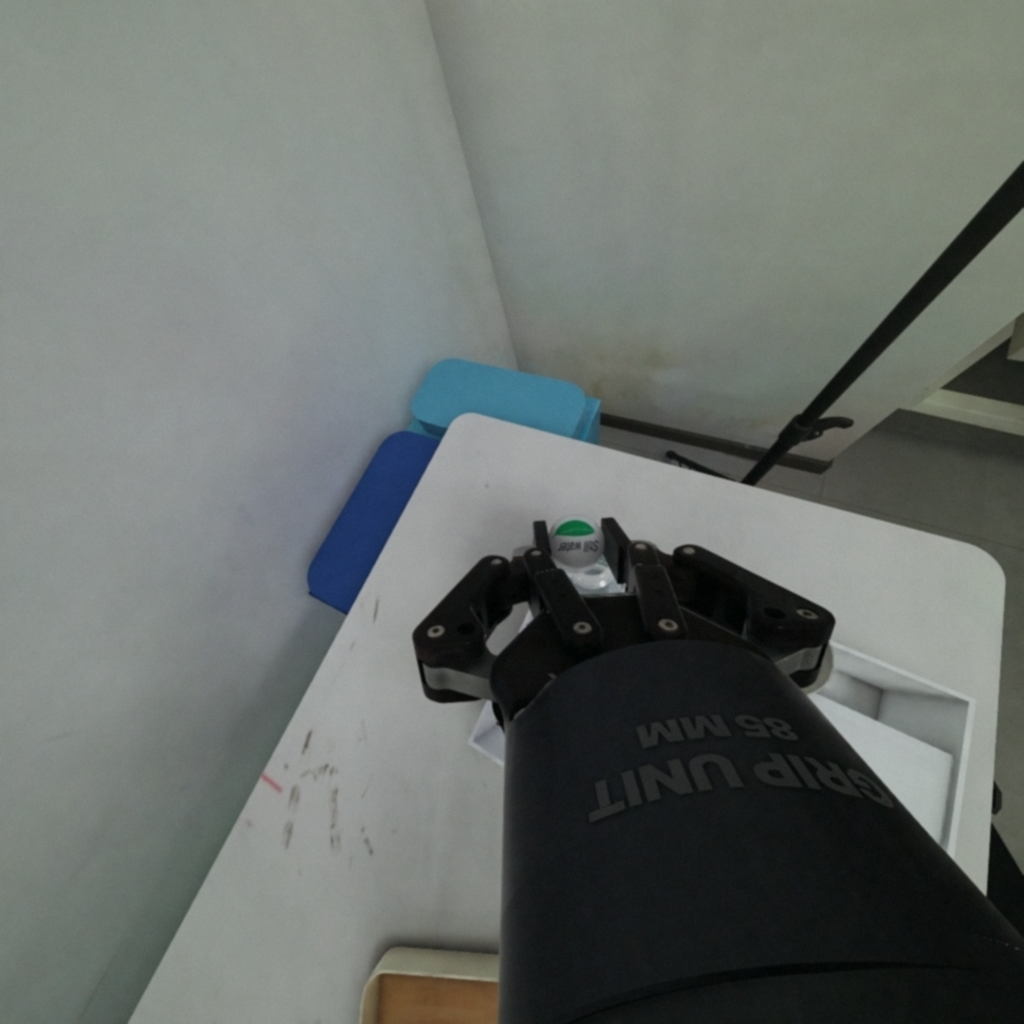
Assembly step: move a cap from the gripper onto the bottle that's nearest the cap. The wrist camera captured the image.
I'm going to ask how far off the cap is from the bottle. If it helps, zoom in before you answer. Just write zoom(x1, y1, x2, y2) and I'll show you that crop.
zoom(510, 490, 660, 640)
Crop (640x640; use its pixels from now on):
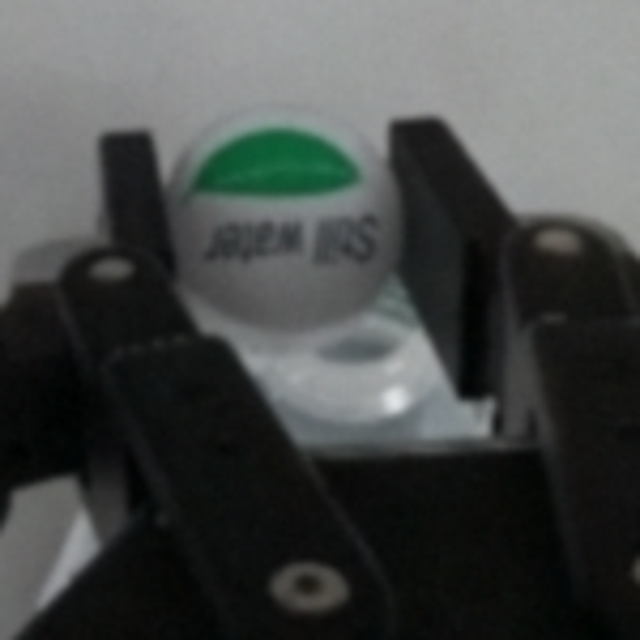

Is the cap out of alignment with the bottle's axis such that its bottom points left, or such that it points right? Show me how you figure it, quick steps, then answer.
Bottom at [270, 242]
10 mm back along its center line: [278, 224]
If it were straight, that would be at [267, 223]
The difference has a component of 11.2 px right
At about 7.58 px/mm, that's 11.2 / 7.58 = 1.5 mm
Its tail end leans asin(1.5 / 10) = 9° that way, so its bottom points left
Answer: Left

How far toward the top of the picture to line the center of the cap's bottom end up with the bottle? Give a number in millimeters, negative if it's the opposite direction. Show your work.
Bottom at [270, 242], bottle at [349, 287]
Gap along the axis ≈ 4.9 mm
Pushed straight on, it lands at [272, 251]
Its miss has a component of 39.9 px toward the top of the picture
Scale that way ≈ 6.91 px/mm
Offset = 39.9 / 6.91 = 5.8 mm
Answer: -5.8

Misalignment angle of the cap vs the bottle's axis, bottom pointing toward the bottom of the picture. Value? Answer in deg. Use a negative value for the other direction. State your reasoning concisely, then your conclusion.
Bottom at [270, 242]
10 mm back along its center line: [278, 224]
If it were straight, that would be at [267, 223]
The difference has a component of 1.8 px toward the bottom of the picture
At about 7.23 px/mm, that's 1.8 / 7.23 = 0.2 mm
Its tail end leans asin(0.2 / 10) = 1° that way, so its bottom points toward the top of the picture
Answer: -1

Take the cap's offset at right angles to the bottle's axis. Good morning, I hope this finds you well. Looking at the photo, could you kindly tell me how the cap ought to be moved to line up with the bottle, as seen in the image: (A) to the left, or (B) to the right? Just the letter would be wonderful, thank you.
B

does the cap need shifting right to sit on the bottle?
yes

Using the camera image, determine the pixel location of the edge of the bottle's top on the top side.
[341, 199]

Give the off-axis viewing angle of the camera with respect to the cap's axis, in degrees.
15

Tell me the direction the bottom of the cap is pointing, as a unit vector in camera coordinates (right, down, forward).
[0.05, 0.33, 0.94]
